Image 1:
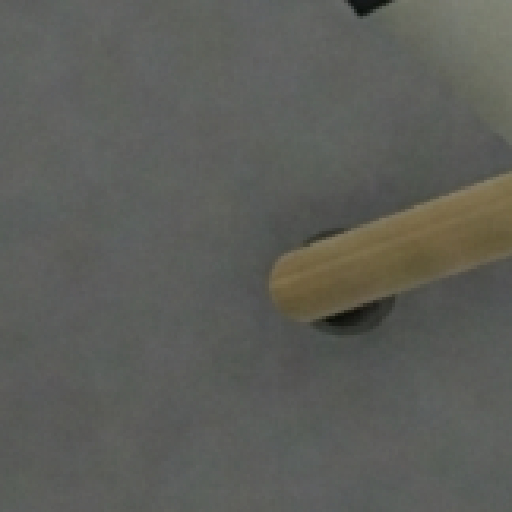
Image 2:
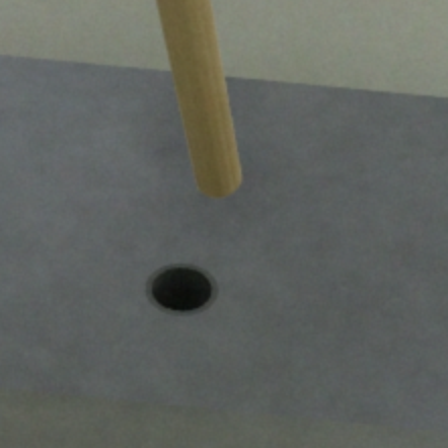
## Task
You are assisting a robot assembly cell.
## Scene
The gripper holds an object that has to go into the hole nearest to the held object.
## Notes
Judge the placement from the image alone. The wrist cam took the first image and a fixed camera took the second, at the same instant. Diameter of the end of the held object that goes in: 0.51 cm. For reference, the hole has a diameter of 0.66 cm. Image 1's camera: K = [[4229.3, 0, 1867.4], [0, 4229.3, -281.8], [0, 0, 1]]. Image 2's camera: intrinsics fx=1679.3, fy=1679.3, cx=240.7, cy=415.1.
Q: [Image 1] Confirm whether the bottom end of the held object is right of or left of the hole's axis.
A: Left

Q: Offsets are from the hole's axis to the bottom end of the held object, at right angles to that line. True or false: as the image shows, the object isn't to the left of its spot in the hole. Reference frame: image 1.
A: False

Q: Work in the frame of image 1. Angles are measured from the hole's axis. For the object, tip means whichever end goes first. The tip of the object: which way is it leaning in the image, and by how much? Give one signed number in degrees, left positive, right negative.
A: 11°

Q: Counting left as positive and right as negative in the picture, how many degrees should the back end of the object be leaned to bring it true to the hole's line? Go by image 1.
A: 11°

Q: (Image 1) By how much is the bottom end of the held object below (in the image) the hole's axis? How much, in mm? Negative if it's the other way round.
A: 4

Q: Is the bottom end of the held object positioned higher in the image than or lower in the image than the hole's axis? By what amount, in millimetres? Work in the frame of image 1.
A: 4 mm lower
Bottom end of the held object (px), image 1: (296, 288)
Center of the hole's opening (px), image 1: (343, 282)
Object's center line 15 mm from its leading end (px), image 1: (418, 245)
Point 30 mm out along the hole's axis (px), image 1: (507, 180)
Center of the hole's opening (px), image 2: (181, 289)
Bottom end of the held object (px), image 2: (219, 184)
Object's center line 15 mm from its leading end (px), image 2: (199, 82)
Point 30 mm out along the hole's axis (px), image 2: (188, 68)
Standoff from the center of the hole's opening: 10 mm
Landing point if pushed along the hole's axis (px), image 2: (216, 248)
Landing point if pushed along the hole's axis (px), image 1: (248, 318)
